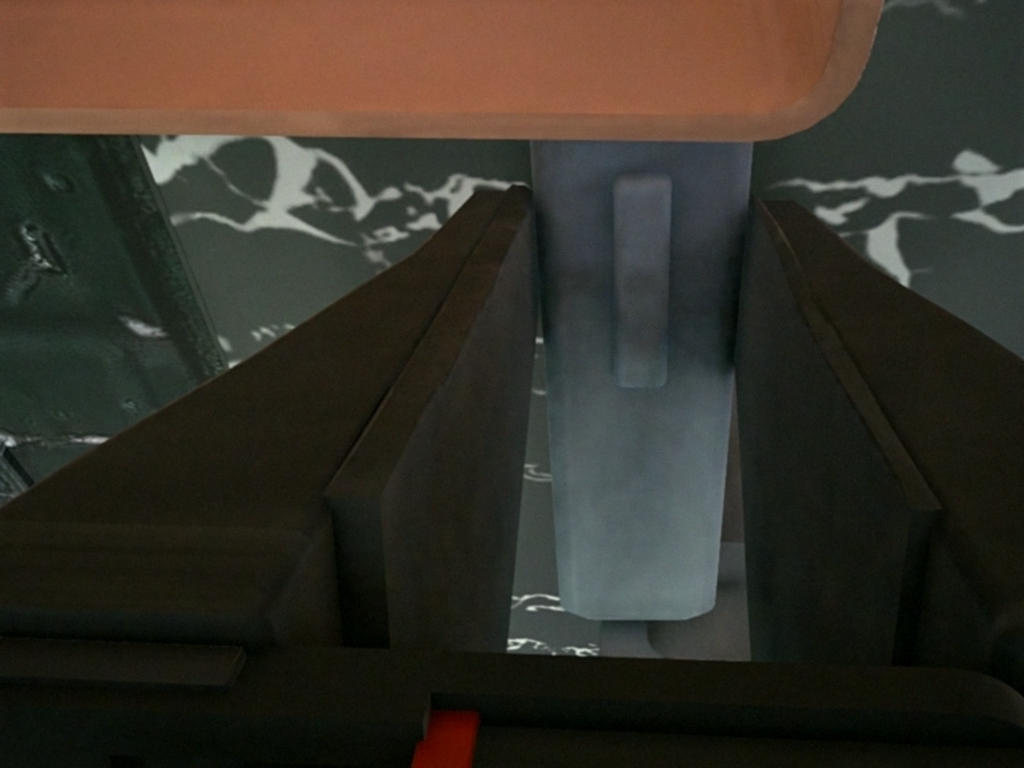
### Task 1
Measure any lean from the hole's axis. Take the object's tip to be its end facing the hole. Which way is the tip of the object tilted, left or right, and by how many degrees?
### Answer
Right, 4 degrees
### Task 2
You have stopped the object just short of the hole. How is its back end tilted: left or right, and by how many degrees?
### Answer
Left, 4°
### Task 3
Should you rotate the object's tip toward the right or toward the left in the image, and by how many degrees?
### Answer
Toward the left, 4°
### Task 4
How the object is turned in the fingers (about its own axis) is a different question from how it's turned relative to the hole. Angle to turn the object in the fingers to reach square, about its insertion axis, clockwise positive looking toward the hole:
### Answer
+2°
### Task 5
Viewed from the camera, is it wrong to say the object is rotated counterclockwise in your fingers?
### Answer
No
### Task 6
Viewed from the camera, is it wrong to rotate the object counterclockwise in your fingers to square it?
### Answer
Yes
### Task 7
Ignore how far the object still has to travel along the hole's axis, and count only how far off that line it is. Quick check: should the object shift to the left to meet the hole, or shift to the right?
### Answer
It should shift to the right.
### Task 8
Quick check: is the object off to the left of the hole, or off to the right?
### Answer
It's off to the left.
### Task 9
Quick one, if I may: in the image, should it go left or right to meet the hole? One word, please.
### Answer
right
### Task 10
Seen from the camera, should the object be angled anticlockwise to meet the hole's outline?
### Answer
No
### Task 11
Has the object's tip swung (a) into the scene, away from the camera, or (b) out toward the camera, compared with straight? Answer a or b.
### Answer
b
